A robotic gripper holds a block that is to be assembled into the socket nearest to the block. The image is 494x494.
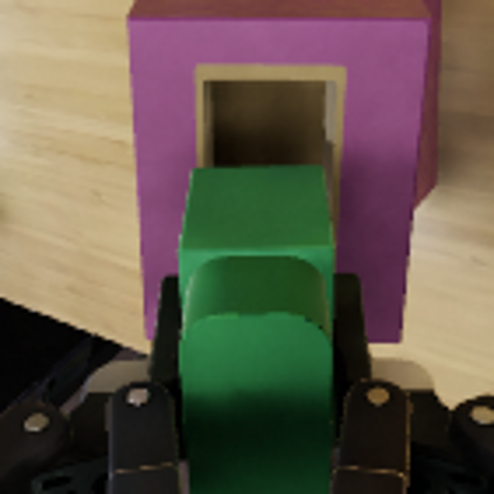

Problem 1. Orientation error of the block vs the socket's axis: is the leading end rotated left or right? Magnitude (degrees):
0°
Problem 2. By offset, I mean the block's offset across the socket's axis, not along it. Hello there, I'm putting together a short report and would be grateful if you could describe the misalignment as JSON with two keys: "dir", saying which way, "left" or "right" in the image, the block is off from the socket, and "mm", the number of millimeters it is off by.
{"dir": "left", "mm": 2.1}
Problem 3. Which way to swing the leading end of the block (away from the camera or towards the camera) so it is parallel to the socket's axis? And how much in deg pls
0°
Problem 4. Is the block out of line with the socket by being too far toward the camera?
No
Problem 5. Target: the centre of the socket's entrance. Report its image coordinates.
[268, 198]
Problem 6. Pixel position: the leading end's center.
[260, 279]
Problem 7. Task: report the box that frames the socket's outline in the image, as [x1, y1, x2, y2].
[202, 79, 337, 304]
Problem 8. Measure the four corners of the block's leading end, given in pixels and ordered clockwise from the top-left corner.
[191, 167], [323, 165], [321, 379], [203, 379]
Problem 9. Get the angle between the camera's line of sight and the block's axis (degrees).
33
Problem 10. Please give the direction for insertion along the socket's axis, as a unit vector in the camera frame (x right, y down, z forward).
[0.02, -0.44, 0.90]
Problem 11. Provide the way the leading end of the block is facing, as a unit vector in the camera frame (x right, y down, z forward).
[0.03, -0.44, 0.90]
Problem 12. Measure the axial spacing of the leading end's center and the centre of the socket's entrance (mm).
11.5
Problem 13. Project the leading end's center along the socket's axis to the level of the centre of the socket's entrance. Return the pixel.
[260, 255]
